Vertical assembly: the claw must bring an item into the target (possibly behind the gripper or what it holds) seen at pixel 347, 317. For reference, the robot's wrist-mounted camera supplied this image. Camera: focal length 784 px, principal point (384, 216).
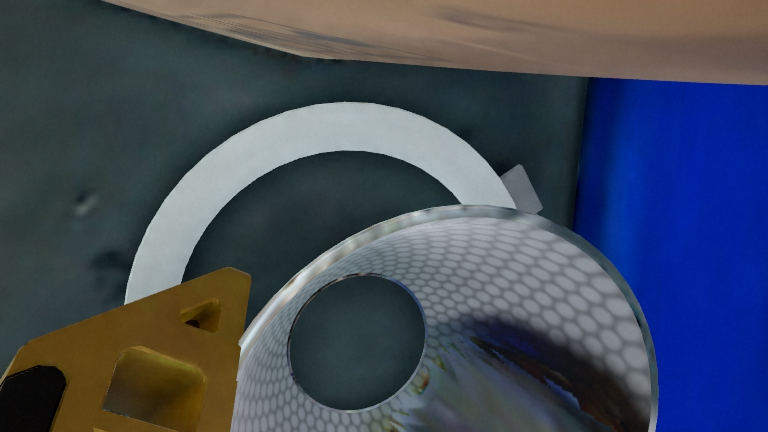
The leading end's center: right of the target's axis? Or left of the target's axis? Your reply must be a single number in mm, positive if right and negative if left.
0

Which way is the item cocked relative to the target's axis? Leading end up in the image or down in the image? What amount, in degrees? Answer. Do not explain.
up, 1°

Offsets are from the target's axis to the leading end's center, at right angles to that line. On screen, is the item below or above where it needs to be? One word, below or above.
below
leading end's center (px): (359, 344)
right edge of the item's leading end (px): (434, 334)
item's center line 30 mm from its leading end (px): (414, 407)
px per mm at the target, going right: 4.6
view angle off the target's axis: 26°
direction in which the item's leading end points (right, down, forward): [-0.34, -0.21, 0.92]
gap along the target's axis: 6 mm
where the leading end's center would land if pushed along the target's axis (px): (350, 334)
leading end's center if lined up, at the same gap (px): (357, 327)
